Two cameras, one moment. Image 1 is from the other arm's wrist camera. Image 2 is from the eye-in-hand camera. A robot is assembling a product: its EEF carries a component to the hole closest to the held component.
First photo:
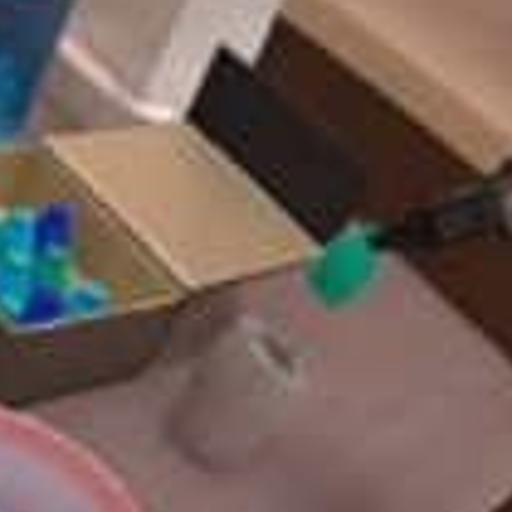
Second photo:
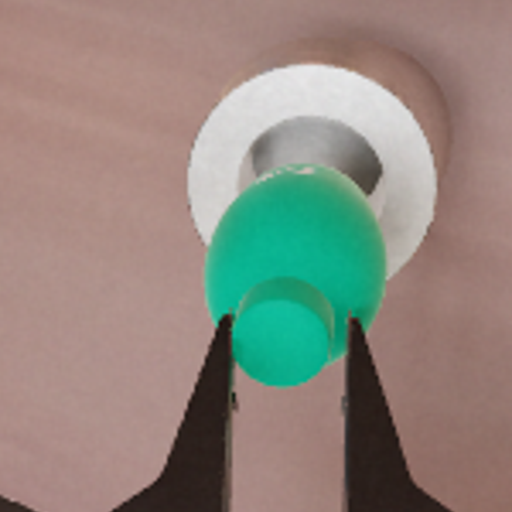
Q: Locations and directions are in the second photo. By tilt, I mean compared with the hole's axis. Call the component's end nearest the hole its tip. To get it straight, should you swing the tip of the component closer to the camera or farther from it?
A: farther
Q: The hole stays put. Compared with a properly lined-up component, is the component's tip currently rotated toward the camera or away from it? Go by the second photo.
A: The tip is rotated 2° toward the camera.
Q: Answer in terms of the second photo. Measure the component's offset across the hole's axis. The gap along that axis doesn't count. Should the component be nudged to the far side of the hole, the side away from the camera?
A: Yes
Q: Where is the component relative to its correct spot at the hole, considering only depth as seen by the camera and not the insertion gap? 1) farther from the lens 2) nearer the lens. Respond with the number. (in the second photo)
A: 2
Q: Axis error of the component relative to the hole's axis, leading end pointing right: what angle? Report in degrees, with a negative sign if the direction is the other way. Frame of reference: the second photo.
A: 0
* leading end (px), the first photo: (320, 291)
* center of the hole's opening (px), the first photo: (275, 351)
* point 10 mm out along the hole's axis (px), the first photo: (289, 337)
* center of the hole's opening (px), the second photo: (311, 188)
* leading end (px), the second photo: (304, 228)
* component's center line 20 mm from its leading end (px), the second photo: (294, 279)
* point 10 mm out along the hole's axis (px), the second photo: (307, 204)
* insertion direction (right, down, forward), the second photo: [0.22, -0.21, 0.95]
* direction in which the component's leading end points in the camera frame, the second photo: [0.23, -0.25, 0.94]
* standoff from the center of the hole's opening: 36.8 mm
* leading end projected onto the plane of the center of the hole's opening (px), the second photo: (317, 165)
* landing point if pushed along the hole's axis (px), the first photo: (270, 344)
